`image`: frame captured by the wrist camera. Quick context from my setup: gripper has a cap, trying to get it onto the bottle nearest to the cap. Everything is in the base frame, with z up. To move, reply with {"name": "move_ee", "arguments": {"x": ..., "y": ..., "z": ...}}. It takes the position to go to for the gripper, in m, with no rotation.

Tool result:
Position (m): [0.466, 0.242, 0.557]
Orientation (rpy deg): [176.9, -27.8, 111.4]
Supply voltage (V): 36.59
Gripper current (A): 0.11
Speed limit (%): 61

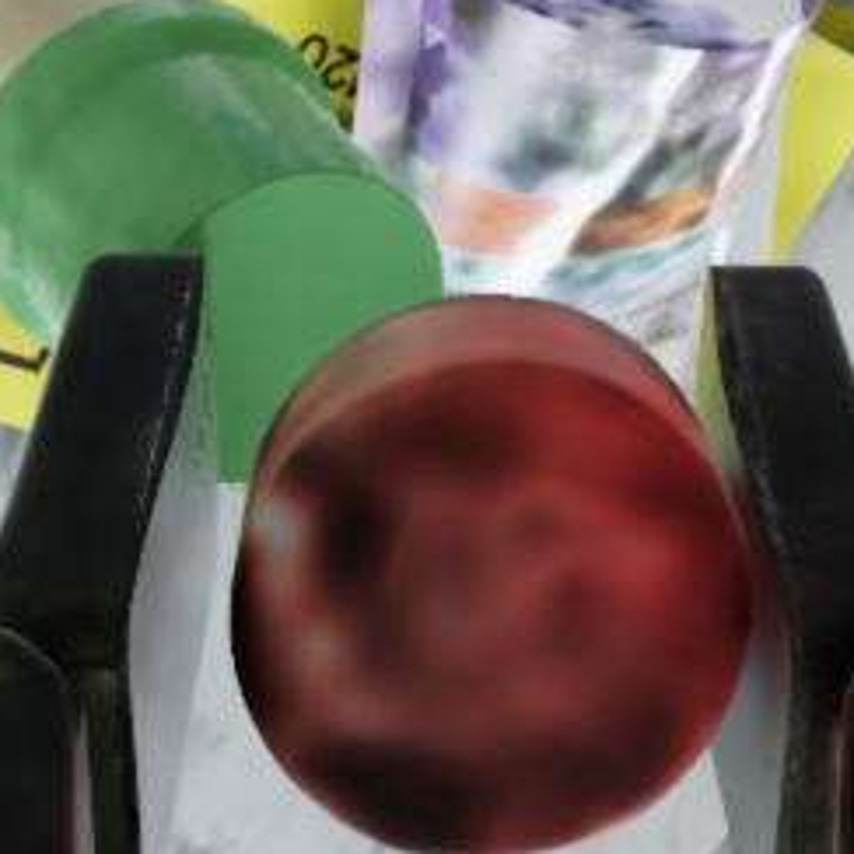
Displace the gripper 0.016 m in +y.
{"name": "move_ee", "arguments": {"x": 0.466, "y": 0.258, "z": 0.557}}

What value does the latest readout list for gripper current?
0.11 A
